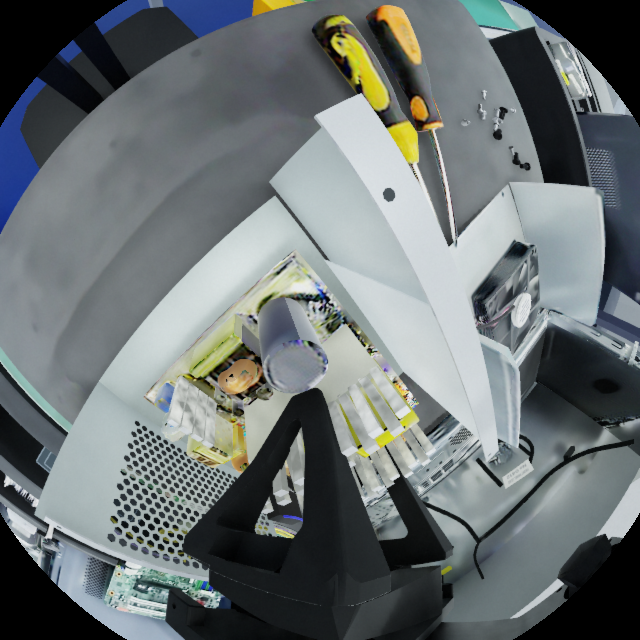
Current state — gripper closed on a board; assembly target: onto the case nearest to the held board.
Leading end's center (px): (298, 407)
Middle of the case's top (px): (261, 383)
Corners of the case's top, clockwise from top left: (275, 194), (404, 371), (262, 482), (97, 380)
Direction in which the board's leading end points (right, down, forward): [-0.26, -0.43, 0.86]
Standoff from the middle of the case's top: 9.9 mm
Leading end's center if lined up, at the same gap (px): (264, 393)
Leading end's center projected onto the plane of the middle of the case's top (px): (294, 397)
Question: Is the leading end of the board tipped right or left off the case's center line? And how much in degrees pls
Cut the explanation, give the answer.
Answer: 5° right
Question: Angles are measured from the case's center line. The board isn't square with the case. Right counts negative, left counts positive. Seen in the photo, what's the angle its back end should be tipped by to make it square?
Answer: -5°
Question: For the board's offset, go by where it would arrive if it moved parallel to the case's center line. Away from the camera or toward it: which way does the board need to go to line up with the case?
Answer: toward
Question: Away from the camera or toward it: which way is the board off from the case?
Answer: away
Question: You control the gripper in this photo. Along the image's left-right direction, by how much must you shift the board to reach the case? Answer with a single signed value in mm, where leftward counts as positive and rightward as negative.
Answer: +15.7 mm
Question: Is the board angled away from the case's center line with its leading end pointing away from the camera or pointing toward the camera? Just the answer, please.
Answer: Toward
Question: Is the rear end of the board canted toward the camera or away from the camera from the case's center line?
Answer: Away
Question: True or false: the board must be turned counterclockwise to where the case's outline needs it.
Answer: False
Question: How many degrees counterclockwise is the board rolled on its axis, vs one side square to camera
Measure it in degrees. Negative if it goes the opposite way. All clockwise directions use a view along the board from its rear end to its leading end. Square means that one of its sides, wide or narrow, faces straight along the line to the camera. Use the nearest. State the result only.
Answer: 29
